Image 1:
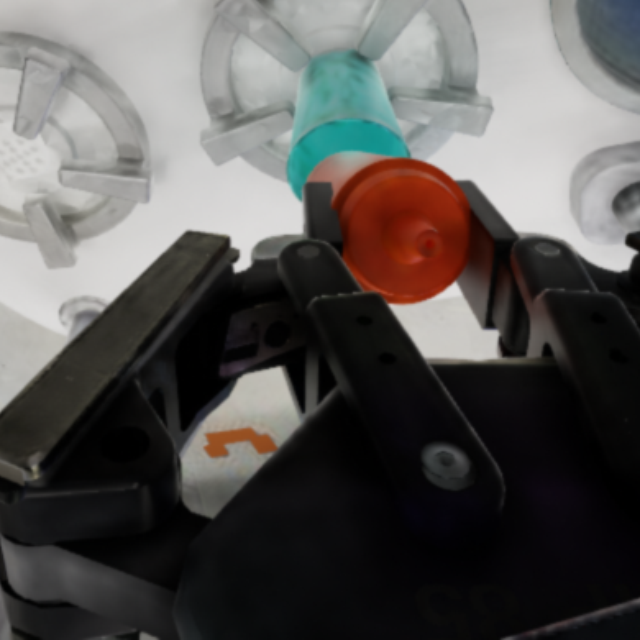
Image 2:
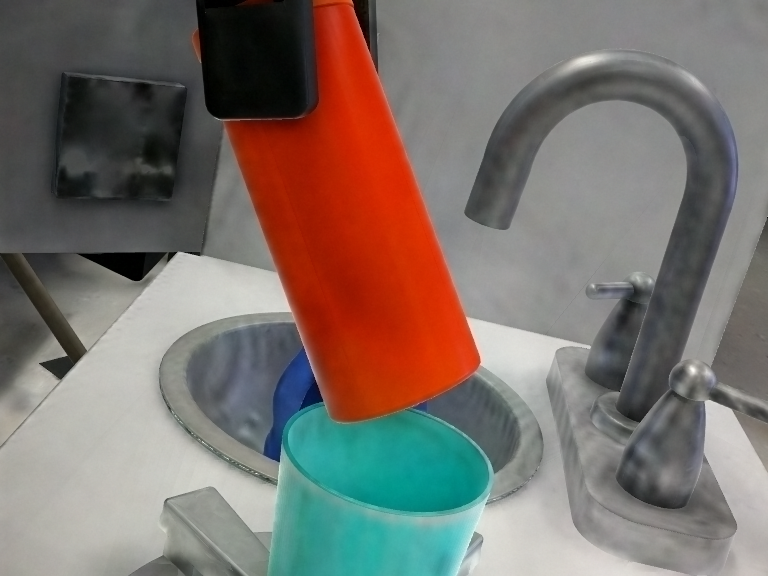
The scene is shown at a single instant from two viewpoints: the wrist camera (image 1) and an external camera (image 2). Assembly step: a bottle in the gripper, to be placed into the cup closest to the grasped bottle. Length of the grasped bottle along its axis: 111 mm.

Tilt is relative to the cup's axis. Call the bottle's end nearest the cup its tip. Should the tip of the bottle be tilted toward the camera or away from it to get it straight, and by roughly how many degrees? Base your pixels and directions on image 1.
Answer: Toward the camera, 35.9°

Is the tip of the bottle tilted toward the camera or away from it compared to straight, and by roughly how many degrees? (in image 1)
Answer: Away from the camera, 35.9°

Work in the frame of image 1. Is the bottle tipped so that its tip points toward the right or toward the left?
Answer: Its tip points toward the left.

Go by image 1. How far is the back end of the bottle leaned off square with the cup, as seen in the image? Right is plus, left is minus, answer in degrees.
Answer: 7.4°
